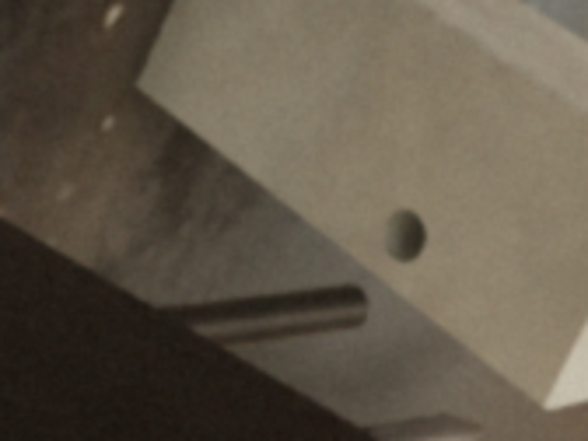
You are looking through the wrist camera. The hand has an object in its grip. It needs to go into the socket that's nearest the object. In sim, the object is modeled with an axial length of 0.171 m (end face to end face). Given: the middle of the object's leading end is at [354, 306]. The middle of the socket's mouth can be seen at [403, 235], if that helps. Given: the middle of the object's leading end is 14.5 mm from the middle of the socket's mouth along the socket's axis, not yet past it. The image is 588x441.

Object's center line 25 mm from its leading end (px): [209, 320]
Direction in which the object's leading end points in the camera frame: [0.62, 0.12, 0.78]
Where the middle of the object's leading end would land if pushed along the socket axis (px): [425, 296]
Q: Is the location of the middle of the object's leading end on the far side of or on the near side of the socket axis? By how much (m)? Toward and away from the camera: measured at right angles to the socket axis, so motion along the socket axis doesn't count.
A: Near side, 0.002 m
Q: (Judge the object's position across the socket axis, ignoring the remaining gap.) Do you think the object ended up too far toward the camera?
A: Yes
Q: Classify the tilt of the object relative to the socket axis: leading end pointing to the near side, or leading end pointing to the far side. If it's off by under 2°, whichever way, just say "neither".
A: neither
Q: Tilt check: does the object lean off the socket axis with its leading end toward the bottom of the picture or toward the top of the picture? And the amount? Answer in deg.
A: Down, 1°
